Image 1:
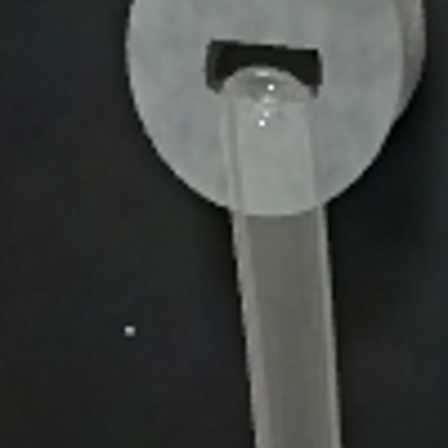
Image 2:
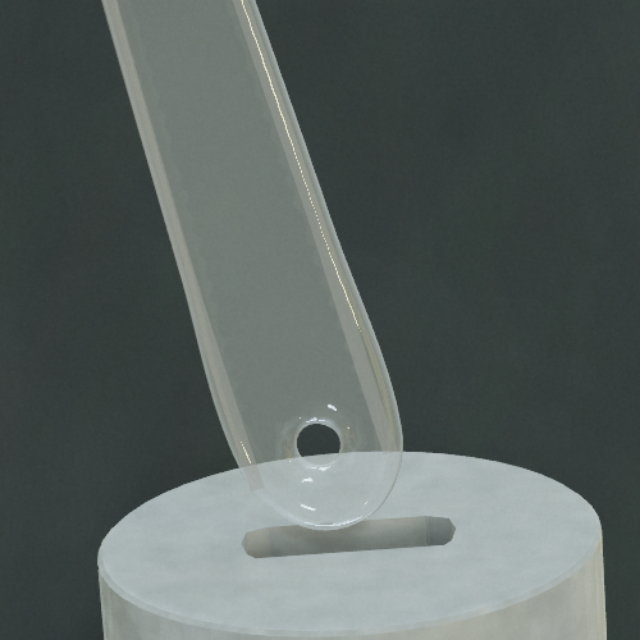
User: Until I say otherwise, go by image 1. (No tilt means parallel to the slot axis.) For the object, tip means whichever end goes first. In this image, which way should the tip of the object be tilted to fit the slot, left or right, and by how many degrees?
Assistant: Right, 15 degrees
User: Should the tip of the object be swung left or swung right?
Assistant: It should be swung right.
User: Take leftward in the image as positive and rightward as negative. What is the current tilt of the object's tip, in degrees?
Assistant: 15°
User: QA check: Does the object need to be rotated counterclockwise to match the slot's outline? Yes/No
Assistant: Yes
